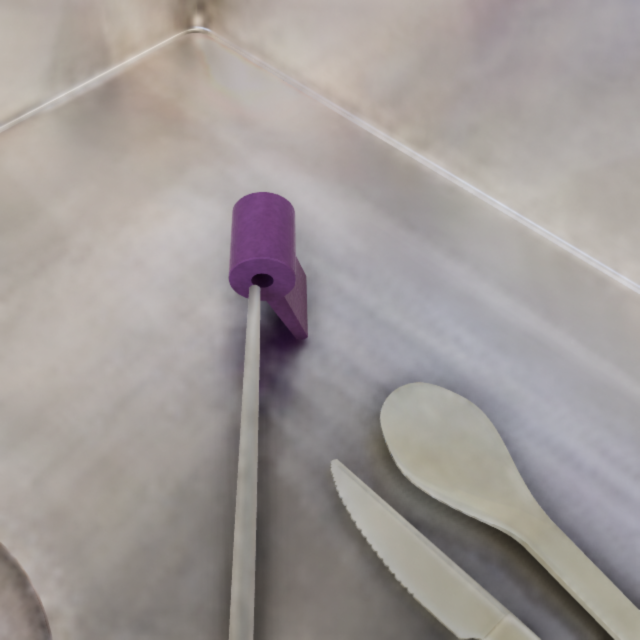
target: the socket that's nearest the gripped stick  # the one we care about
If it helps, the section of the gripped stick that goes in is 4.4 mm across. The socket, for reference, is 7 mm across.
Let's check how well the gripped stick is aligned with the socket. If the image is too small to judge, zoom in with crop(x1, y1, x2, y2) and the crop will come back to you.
crop(190, 250, 290, 350)
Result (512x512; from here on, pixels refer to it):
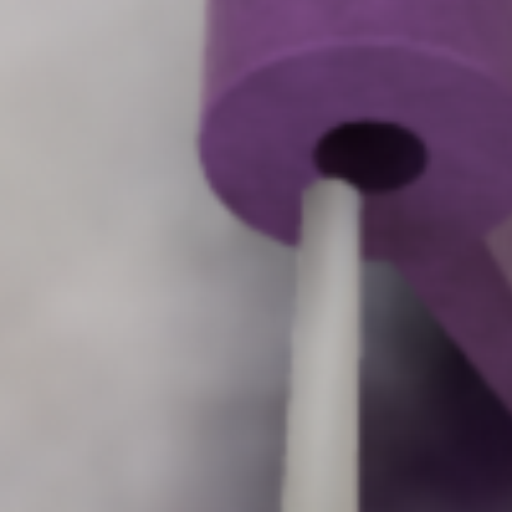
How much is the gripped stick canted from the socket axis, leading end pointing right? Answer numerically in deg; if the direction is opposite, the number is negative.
0
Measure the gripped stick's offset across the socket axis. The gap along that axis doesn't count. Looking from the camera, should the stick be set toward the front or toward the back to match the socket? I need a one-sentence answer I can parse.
It should be set toward the front.
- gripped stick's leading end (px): [332, 188]
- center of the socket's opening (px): [370, 156]
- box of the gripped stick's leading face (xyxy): [303, 172, 361, 203]
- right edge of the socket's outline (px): [428, 158]
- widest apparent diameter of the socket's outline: 115 px
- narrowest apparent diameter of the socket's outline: 72 px
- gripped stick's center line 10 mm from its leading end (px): [327, 326]
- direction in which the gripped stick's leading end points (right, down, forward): [-0.02, -0.86, 0.51]
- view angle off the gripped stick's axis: 56°
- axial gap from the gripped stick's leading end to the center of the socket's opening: 1 mm
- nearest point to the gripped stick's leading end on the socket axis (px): [370, 170]
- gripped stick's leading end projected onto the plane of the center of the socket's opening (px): [332, 174]
